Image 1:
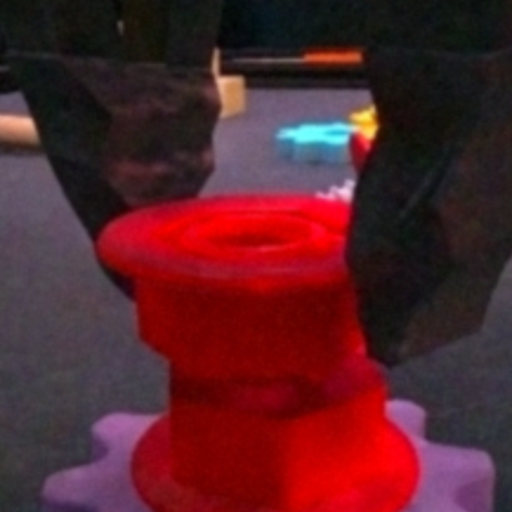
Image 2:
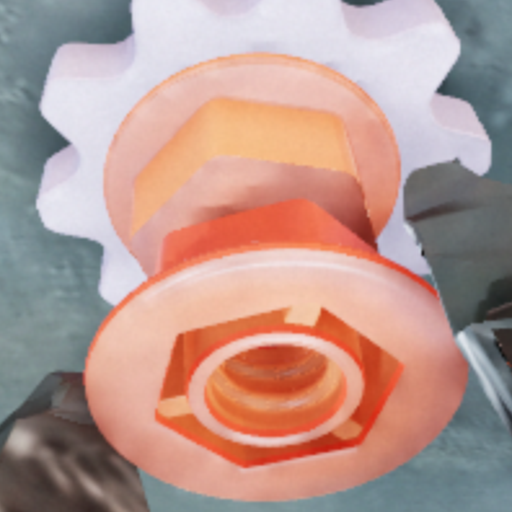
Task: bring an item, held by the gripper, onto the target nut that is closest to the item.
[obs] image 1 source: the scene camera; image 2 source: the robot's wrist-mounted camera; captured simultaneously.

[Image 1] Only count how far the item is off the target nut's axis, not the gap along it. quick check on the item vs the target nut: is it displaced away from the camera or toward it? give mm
toward the camera, 1.2 mm

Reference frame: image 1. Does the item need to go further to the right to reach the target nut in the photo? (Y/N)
Y

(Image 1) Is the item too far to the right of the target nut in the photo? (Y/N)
N

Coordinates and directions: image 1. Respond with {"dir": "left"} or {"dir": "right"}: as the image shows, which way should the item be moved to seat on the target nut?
{"dir": "right"}
